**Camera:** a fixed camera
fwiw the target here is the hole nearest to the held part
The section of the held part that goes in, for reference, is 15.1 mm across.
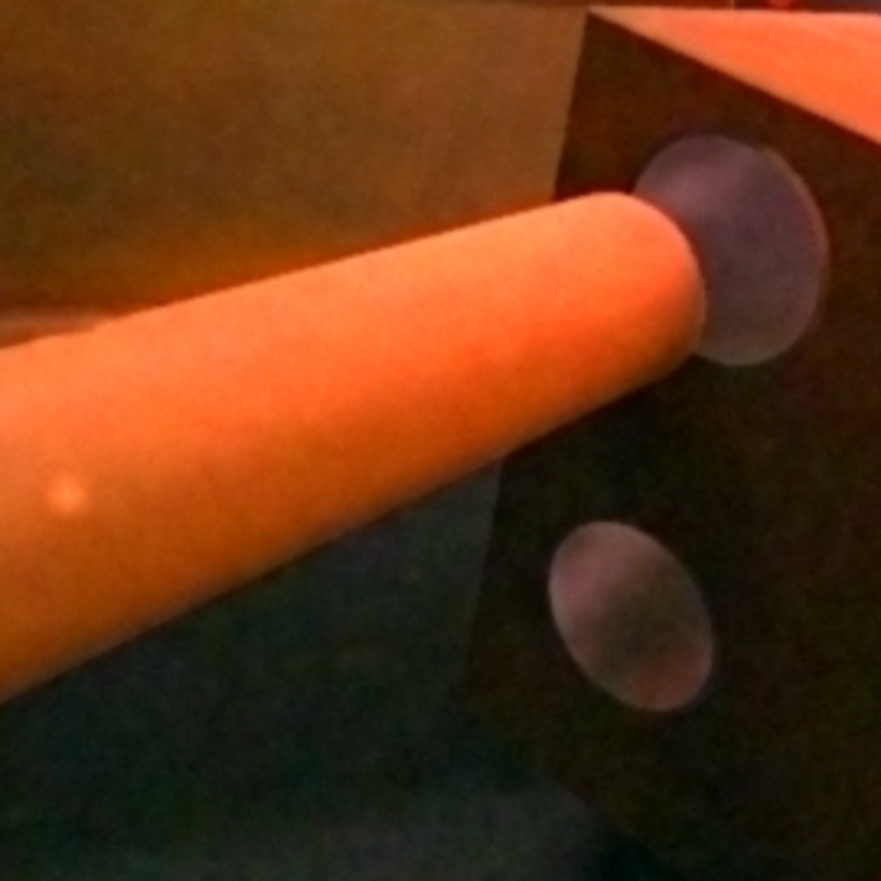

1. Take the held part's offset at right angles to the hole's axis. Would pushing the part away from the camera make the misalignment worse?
Yes

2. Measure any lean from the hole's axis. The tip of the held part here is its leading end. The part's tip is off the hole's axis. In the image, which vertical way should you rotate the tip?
Down

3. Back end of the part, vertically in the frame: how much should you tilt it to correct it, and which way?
3°, up

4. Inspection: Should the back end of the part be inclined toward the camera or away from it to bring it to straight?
The back end should be inclined 3° toward the camera.

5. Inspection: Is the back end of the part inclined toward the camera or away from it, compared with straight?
The back end is inclined 3° away from the camera.
